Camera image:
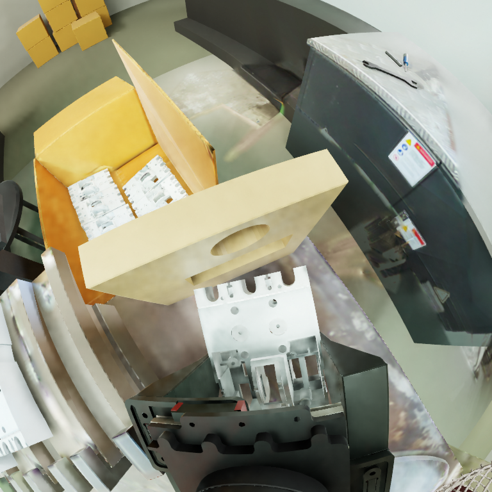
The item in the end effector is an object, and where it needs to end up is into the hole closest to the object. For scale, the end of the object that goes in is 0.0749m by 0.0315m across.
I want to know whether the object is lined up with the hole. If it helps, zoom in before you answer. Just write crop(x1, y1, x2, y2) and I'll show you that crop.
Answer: crop(110, 210, 360, 460)
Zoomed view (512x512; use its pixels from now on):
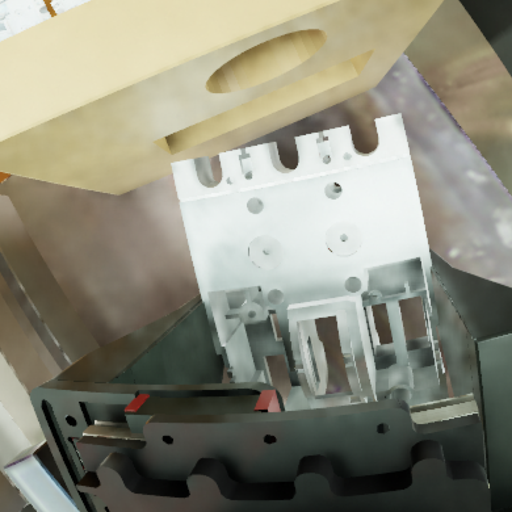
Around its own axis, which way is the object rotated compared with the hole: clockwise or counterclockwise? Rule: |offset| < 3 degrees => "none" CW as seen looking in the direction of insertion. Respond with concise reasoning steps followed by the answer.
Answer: Across its leading end, its midline runs from (188, 159) to (398, 113)
Matched to the hole, that would run from (180, 161) to (393, 115)
So it's rolled about 15° counterclockwise
Answer: counterclockwise
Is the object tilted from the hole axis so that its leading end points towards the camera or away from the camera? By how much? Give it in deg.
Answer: towards, 7 degrees
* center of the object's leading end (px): (289, 138)
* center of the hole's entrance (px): (266, 105)
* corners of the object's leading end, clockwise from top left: (170, 162), (400, 113), (396, 114), (202, 157)
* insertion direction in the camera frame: [-0.40, -0.88, 0.25]
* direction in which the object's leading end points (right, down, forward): [-0.21, -0.97, 0.14]
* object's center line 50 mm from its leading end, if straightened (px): (350, 273)
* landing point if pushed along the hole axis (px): (274, 104)
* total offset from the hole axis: 3.5 mm
